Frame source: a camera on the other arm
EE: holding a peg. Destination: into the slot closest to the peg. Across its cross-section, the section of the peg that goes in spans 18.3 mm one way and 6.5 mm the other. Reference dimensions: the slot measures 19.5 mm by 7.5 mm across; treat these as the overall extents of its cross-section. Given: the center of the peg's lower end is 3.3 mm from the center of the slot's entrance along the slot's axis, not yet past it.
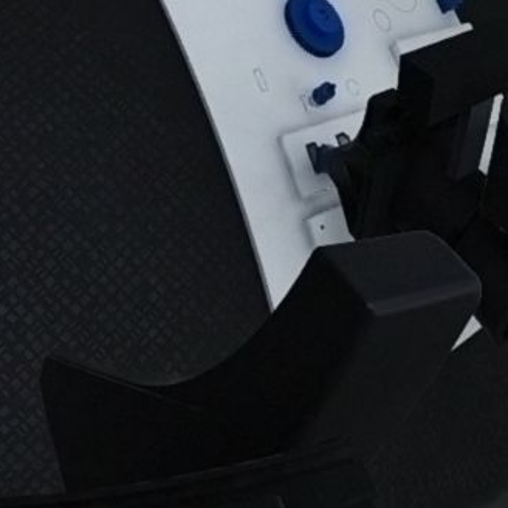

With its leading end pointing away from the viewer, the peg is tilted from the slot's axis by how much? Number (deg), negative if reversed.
+15
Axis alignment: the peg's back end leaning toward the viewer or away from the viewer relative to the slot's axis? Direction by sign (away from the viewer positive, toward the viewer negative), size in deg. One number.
-15
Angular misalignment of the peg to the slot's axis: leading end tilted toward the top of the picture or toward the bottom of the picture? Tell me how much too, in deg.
12° up
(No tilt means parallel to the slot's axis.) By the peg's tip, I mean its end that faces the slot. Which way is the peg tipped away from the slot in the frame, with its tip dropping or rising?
rising
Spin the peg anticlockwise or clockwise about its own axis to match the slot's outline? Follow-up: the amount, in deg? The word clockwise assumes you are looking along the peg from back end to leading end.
22° anticlockwise
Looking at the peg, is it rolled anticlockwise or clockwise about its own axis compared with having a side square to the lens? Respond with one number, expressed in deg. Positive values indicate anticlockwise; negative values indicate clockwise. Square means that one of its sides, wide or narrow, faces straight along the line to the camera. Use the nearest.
-9
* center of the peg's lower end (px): (319, 159)
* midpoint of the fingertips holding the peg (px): (329, 155)
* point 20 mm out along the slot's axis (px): (330, 149)
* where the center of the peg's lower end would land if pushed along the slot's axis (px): (316, 160)
